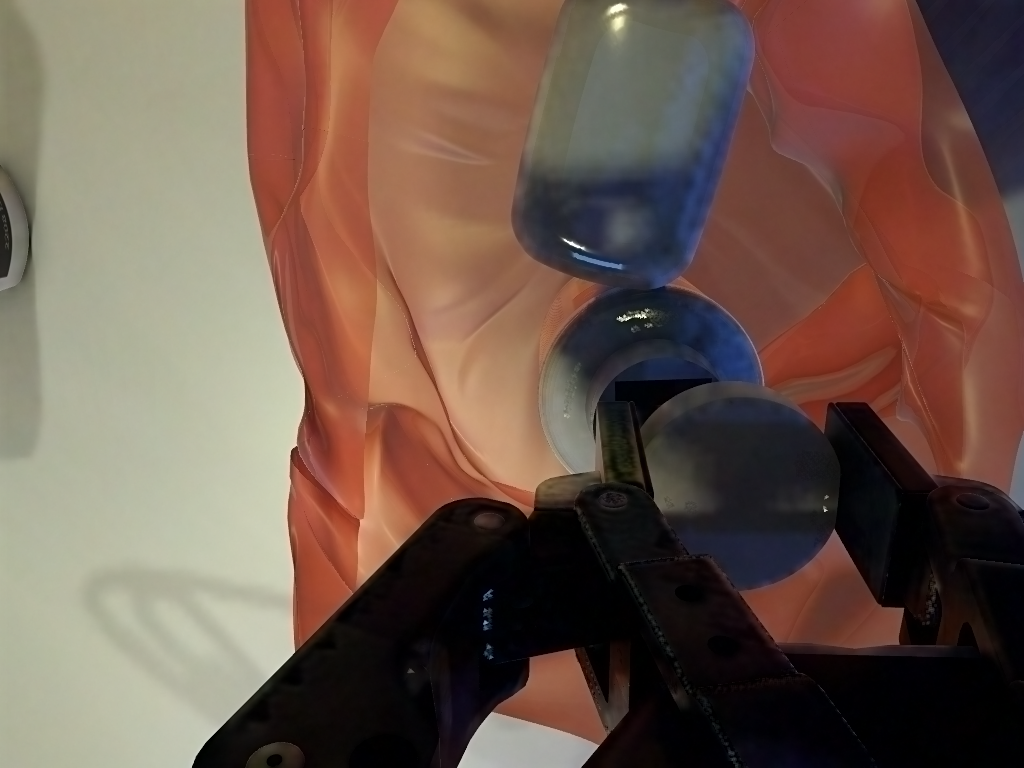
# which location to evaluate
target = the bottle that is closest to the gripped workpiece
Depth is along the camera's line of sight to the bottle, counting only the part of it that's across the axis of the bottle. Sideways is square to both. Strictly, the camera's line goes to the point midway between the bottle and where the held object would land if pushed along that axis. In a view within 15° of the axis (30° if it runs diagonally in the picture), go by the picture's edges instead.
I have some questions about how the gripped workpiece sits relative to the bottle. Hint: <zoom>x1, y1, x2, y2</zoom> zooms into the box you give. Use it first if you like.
<zoom>470, 290, 900, 720</zoom>
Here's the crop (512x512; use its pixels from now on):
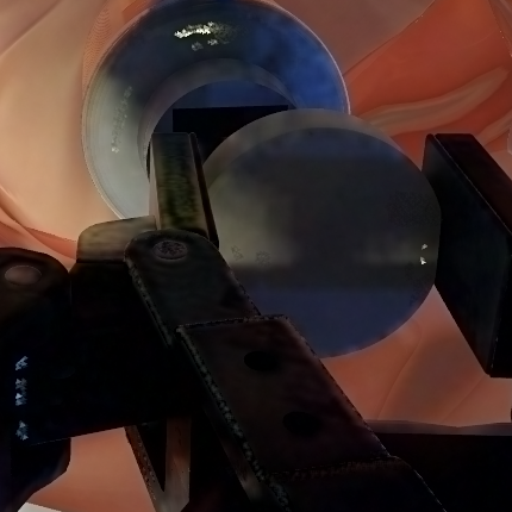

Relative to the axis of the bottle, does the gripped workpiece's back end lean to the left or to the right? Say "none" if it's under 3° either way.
none

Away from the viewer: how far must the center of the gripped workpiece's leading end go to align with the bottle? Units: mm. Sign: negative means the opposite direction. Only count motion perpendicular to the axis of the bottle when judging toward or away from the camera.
-8.3

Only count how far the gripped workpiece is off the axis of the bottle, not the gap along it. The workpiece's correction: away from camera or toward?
Toward the camera.

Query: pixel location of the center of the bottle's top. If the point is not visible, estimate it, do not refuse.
[230, 161]

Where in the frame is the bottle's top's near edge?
[191, 89]

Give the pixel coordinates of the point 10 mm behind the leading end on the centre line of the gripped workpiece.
[316, 245]

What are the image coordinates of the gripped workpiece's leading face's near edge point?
[251, 122]

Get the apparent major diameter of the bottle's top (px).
170 px

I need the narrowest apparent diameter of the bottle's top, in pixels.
157 px

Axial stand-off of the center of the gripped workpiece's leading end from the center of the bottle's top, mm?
19.9 mm

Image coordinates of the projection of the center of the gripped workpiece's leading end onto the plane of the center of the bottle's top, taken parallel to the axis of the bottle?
[281, 183]

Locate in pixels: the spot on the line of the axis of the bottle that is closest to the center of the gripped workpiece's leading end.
[246, 197]
